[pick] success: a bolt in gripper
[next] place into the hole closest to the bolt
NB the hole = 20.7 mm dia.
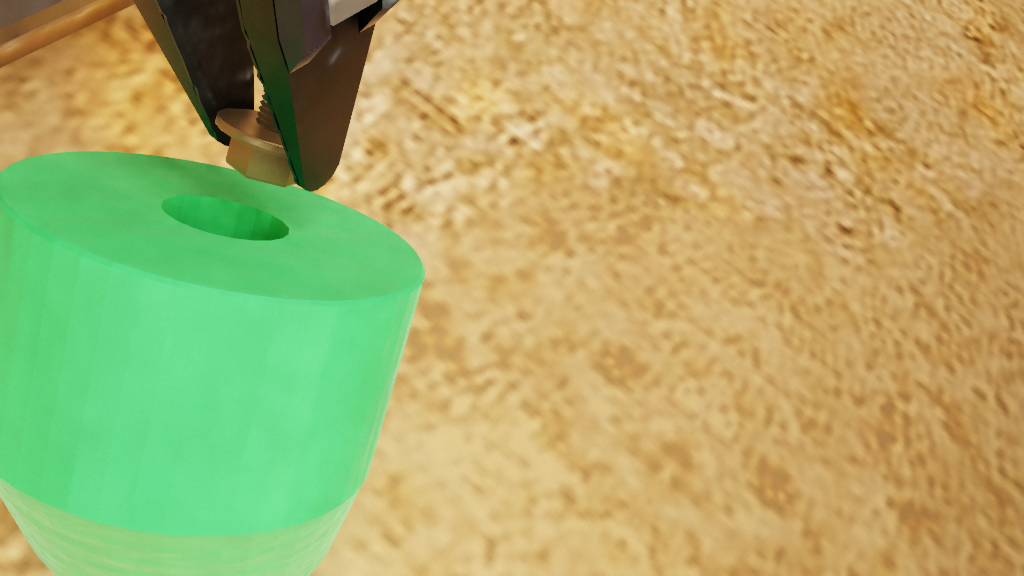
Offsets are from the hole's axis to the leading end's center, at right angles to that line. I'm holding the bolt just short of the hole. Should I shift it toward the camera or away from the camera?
I should shift it toward the camera.
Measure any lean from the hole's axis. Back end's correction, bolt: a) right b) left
b
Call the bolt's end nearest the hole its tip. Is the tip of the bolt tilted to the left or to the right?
The tip is tilted to the left.
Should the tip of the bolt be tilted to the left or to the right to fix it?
The tip should be tilted to the right.
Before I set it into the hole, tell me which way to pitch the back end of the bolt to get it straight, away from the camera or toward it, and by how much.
Away from the camera by 3°
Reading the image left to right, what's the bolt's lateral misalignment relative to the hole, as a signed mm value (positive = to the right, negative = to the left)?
+4.5 mm
